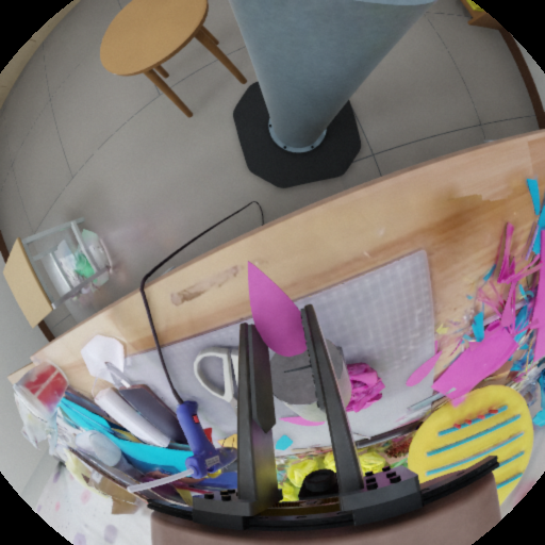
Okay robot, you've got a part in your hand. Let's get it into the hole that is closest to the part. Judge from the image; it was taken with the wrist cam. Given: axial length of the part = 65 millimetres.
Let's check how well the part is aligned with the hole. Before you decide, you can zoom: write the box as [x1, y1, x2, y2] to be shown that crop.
[200, 200, 380, 380]
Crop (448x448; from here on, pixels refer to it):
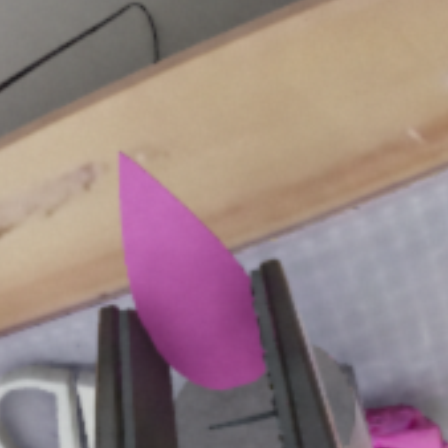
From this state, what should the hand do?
Swing the part's rear end 12 degrees down in the image, pivoting on its leading end. Shift the part 2.0 mm left and 1.8 mm up in the image. Then guide it straight in.
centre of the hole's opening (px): [256, 418]
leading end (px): [238, 385]
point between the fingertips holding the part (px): [204, 315]
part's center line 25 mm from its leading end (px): [200, 311]
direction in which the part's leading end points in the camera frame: [0.38, 0.83, 0.40]
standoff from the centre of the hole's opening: 22.0 mm
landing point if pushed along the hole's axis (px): [263, 422]
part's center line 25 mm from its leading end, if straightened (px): [200, 329]
